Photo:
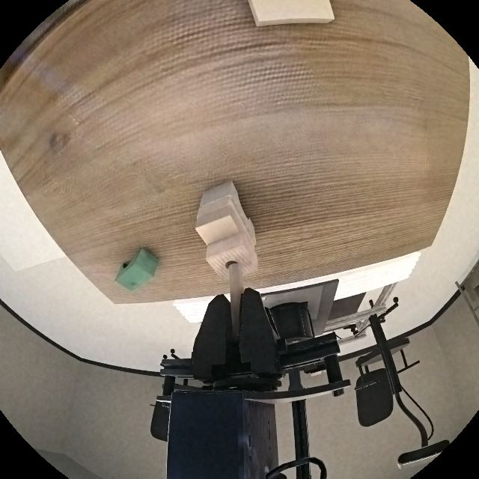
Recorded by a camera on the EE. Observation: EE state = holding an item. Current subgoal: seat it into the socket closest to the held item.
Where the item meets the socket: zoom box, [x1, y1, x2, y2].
[210, 230, 310, 330]
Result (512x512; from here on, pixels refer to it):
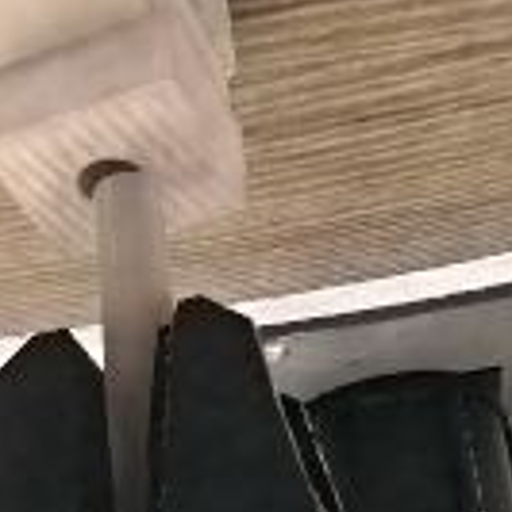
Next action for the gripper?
Tilt the item's back end 3 degrees to the left and 7 degrees toward the viewer, pivoting on its leading end. Shift the item 0.0022 m to the left and 0.0056 m away from the viewer. Then guide it straight in.
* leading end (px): [127, 189]
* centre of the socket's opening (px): [111, 183]
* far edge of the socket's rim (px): [111, 205]
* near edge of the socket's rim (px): [110, 160]
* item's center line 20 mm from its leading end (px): [138, 320]
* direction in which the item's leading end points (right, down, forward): [-0.08, -0.74, 0.67]
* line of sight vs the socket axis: 48 degrees
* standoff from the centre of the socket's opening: 0.0062 m
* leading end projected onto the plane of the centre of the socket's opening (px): [126, 156]
